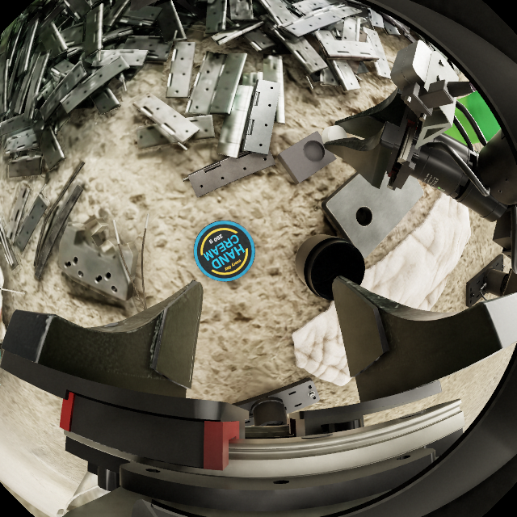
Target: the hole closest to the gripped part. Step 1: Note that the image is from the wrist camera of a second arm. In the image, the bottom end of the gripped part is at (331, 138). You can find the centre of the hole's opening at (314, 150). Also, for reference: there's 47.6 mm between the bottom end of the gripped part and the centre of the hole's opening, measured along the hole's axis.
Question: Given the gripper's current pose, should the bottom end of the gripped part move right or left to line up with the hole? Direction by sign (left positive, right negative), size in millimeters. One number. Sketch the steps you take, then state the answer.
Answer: Leading end at (331, 138), hole at (314, 150)
Gap along the axis ≈ 47.6 mm
Pushed straight in, it lands at (318, 147)
Its miss has a component of 4.7 px right
Scale that way ≈ 0.66 px/mm
Offset = 4.7 / 0.66 = 7.1 mm
Answer: 7.1

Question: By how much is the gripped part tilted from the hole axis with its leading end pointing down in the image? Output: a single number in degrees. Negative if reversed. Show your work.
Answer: Leading end at (331, 138)
10 mm back along its center line: (335, 137)
If it were straight, that would be at (334, 136)
The difference has a component of 0.9 px down in the image
At about 0.74 px/mm, that's 0.9 / 0.74 = 1.2 mm
Its back end leans asin(1.2 / 10) = 7° that way, so its leading end points up in the image
Answer: -7

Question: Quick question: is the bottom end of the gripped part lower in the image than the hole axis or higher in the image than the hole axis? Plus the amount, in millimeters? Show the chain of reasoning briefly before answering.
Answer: Leading end at (331, 138), hole at (314, 150)
Gap along the axis ≈ 47.6 mm
Pushed straight in, it lands at (318, 147)
Its miss has a component of 3.8 px up in the image
Scale that way ≈ 0.65 px/mm
Offset = 3.8 / 0.65 = 5.8 mm
Answer: 5.8 mm higher

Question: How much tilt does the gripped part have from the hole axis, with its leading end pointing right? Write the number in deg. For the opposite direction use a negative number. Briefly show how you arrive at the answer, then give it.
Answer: Leading end at (331, 138)
10 mm back along its center line: (335, 137)
If it were straight, that would be at (334, 136)
The difference has a component of 1.8 px right
At about 0.75 px/mm, that's 1.8 / 0.75 = 2.4 mm
Its back end leans asin(2.4 / 10) = 14° that way, so its leading end points left
Answer: -14

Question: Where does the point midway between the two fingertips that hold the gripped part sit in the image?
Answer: (329, 132)

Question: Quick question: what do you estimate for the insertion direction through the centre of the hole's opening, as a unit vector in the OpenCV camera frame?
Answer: [-0.09, -0.19, 0.98]

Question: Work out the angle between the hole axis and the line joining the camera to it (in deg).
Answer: 24

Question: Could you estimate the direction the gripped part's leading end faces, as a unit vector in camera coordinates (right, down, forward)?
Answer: [-0.33, -0.30, 0.90]

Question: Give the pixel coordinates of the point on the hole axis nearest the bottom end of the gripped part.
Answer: (326, 141)
